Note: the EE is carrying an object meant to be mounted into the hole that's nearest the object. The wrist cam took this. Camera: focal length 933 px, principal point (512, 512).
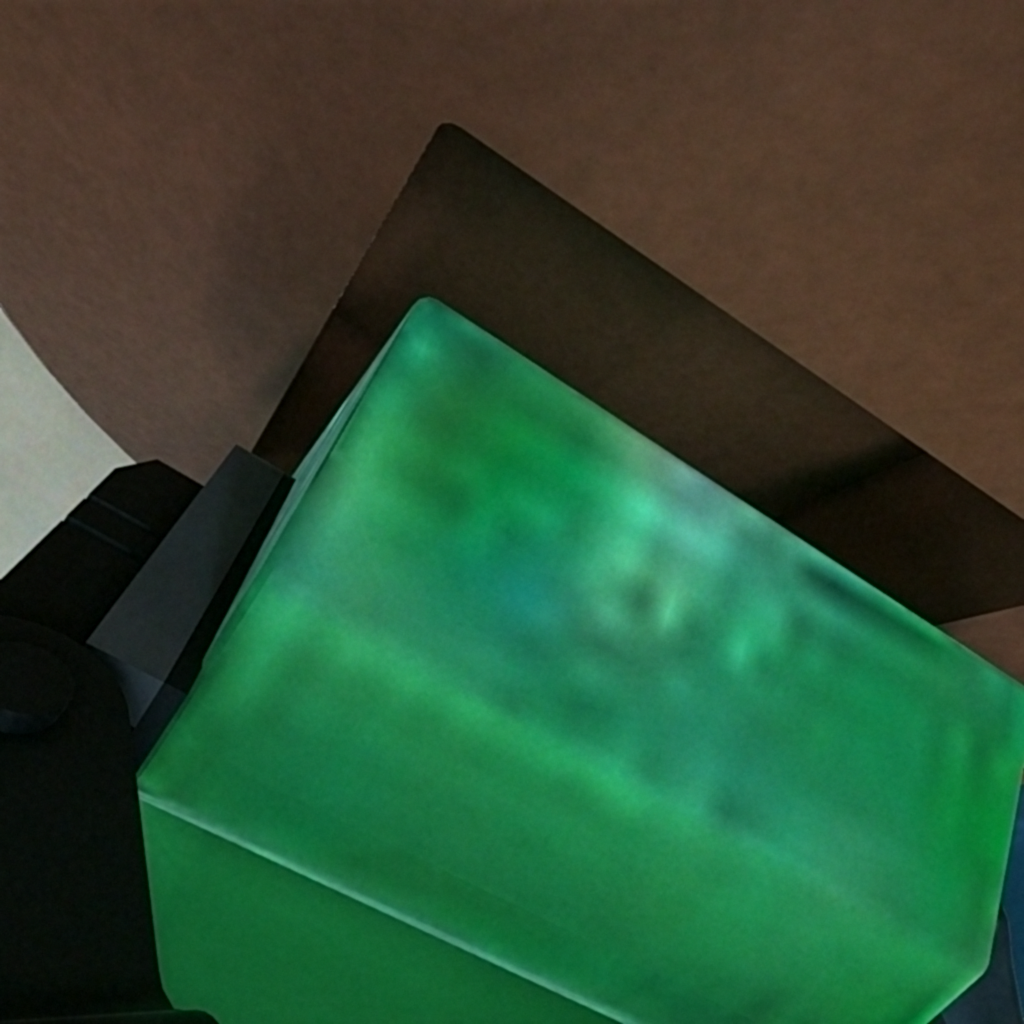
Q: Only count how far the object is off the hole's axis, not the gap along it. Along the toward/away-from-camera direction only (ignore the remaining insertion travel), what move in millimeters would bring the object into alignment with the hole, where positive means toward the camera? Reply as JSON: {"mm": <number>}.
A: {"mm": 8}

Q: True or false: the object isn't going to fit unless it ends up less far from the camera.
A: True

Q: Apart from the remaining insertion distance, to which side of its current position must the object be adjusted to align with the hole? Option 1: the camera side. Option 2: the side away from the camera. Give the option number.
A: 1

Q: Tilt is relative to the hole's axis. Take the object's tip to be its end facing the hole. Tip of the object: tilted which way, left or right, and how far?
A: 3° to the right

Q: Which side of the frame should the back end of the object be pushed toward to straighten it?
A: Right

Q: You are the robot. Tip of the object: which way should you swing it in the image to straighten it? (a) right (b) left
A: b

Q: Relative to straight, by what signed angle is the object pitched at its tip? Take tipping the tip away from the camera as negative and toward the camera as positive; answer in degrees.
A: +3°
